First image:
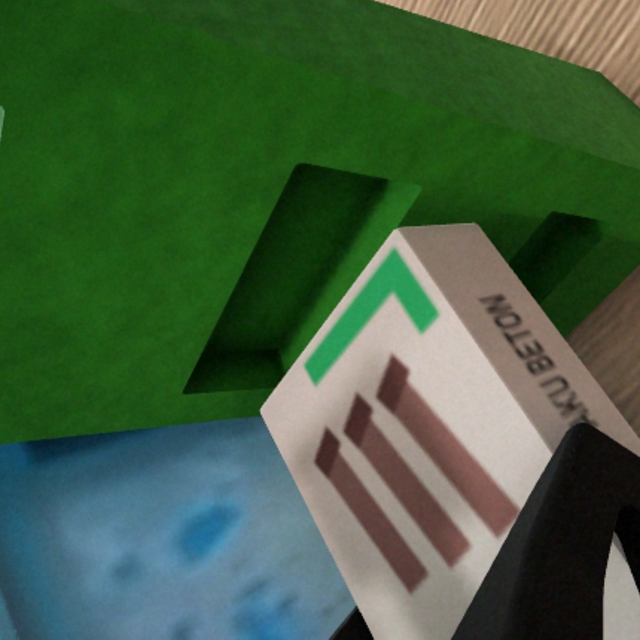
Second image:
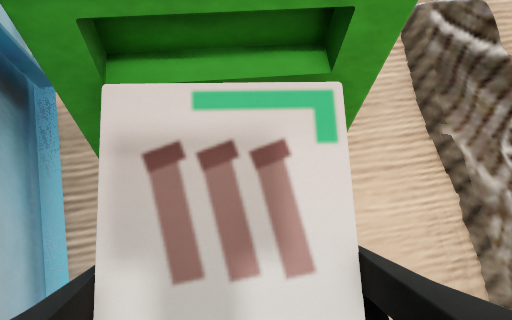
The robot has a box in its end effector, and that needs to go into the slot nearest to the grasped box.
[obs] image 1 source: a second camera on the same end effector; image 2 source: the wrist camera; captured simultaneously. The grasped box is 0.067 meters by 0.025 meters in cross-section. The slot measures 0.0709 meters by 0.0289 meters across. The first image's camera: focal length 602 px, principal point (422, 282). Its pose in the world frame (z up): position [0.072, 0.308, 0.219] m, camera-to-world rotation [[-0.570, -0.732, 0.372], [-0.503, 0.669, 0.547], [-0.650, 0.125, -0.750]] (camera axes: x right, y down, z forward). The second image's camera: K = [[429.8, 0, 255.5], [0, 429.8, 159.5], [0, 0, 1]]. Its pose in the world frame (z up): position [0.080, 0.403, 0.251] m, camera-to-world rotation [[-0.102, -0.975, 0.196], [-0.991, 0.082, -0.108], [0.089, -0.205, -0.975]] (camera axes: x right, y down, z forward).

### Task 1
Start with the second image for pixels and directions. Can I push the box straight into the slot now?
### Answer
No. Tilt the box's rear end 4° right and 11° towards the camera, pivoting on its leading end. Move the box 14 mm towards the camera. Then guide it straight in.
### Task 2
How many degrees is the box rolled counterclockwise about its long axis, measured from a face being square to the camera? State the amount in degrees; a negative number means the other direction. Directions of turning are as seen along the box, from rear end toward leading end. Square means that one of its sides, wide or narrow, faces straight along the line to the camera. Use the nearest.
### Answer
-1
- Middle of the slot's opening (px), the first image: (293, 298)
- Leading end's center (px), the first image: (359, 322)
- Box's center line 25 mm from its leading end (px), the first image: (415, 414)
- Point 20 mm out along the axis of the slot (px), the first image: (322, 372)
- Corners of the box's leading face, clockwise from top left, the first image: (394, 224), (477, 220), (335, 386), (257, 410)
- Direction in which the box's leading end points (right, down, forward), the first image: [-0.52, -0.77, 0.36]
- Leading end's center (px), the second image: (224, 98)
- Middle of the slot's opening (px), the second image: (220, 49)
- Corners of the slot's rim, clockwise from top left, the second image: (74, 18), (356, 6), (331, 72), (104, 86)
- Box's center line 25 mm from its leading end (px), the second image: (227, 178)
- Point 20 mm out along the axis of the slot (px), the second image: (227, 110)
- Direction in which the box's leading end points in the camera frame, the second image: [-0.05, -0.97, 0.23]
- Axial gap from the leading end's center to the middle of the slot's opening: 7 mm
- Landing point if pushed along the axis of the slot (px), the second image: (222, 79)
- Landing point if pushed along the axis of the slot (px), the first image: (348, 299)
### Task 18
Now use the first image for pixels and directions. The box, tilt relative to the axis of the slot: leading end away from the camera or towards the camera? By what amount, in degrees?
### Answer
10° towards
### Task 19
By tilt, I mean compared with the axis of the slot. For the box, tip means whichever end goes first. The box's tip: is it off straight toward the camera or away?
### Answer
Toward, by 10°.
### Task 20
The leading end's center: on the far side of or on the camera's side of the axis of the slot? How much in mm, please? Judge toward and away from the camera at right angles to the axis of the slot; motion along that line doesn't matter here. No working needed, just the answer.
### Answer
9 mm to the far side
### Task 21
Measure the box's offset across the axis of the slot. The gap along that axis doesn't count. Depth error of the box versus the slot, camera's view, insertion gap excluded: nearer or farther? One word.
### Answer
farther
